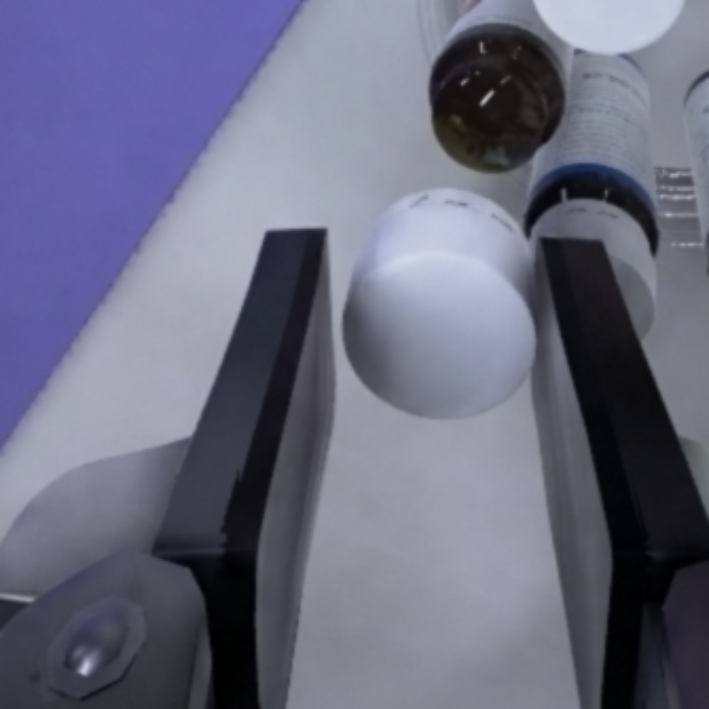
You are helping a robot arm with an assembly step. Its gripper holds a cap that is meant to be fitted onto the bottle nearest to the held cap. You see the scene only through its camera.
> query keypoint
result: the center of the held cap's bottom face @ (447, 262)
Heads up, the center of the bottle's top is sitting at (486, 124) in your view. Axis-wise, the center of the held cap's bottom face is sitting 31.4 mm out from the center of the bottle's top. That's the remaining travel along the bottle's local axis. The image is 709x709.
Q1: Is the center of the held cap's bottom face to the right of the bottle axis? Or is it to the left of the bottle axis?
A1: right
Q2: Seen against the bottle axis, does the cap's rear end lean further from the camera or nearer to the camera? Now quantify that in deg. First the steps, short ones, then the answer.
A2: If it were straight, the cap would be seen about 40° from end-on
It's seen about 36° from end-on
Its rear end leans 40 - 36 = 4° nearer to the camera, so its leading end points further from the camera
Final answer: 4 degrees nearer
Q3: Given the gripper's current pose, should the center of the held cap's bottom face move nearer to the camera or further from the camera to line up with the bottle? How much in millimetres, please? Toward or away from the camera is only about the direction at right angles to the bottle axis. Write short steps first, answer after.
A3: Leading end at (447, 262), bottle at (486, 124)
Gap along the axis ≈ 31.4 mm
Pushed straight on, it lands at (487, 134)
Its miss has a component of 9.7 px further from the camera
Scale that way ≈ 5.42 px/mm
Offset = 9.7 / 5.42 = 1.8 mm
Final answer: 1.8 mm nearer
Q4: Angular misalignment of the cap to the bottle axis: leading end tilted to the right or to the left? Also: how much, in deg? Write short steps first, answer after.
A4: Leading end at (447, 262)
10 mm back along its center line: (441, 318)
If it were straight, that would be at (429, 320)
The difference has a component of 10.6 px to the right
At about 9.04 px/mm, that's 10.6 / 9.04 = 1.2 mm
Its rear end leans asin(1.2 / 10) = 7° that way, so its leading end points to the left
Final answer: 7 degrees left
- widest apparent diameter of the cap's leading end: 166 px
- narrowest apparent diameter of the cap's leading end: 144 px
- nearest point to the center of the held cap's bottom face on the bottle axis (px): (446, 248)
